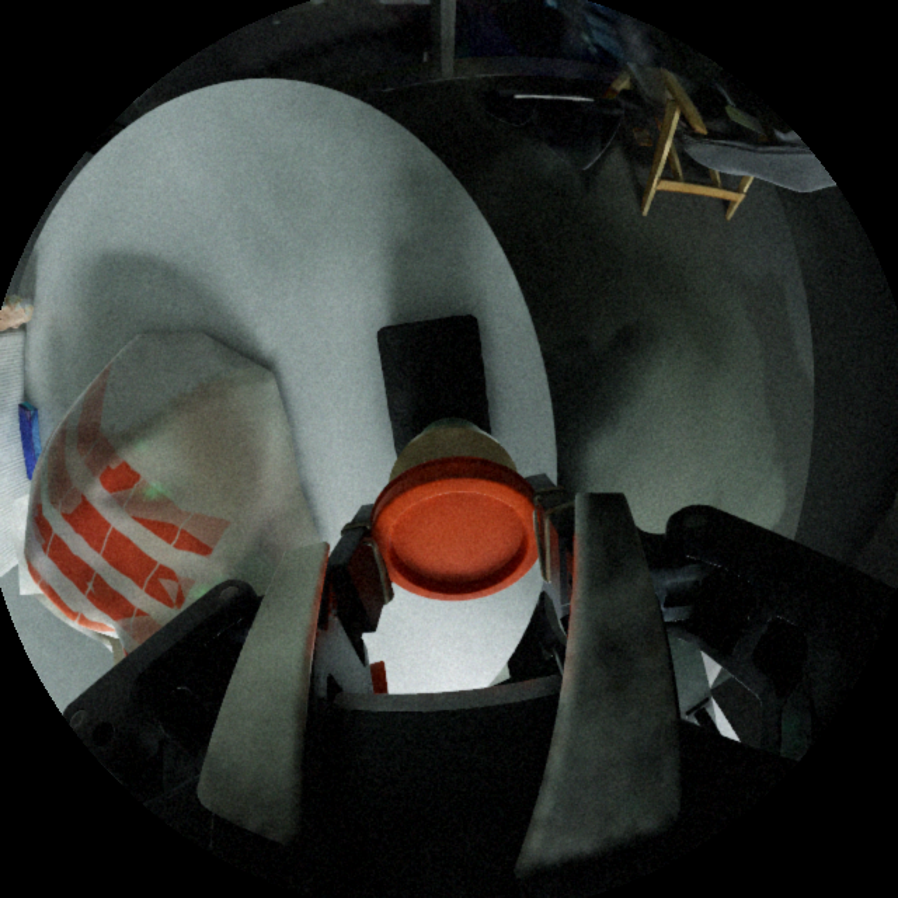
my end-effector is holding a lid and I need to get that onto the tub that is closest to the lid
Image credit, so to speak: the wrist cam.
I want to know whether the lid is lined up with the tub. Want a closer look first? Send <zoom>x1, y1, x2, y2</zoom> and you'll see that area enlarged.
<zoom>330, 350, 610, 630</zoom>
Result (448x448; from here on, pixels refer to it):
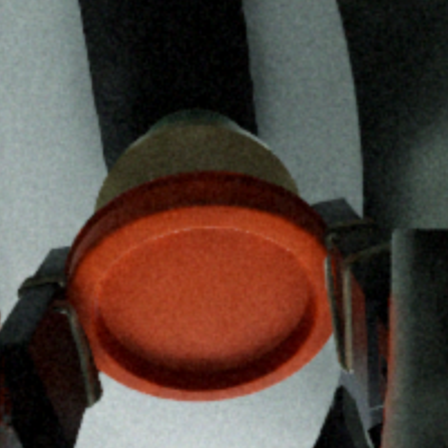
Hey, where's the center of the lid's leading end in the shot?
[203, 293]
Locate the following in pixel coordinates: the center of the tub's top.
[199, 231]
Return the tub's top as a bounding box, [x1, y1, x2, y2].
[93, 126, 303, 320]
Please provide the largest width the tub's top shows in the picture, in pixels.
210
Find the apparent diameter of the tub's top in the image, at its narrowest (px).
193
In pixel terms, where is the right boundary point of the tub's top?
[304, 221]
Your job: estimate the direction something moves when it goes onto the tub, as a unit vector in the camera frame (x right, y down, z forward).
[-0.02, -0.26, 0.97]
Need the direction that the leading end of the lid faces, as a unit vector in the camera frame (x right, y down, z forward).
[-0.03, -0.45, 0.89]
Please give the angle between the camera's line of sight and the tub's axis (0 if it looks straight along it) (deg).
23
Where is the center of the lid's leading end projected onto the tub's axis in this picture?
[202, 273]
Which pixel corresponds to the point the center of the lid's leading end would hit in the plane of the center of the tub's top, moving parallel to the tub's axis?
[200, 248]
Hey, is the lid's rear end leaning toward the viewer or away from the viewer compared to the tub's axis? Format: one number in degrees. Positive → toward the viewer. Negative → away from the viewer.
-12
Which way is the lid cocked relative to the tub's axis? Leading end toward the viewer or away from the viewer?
Toward
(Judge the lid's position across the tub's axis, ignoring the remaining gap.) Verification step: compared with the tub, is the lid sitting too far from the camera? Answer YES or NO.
YES
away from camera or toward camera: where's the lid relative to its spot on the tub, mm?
away from camera, 4 mm
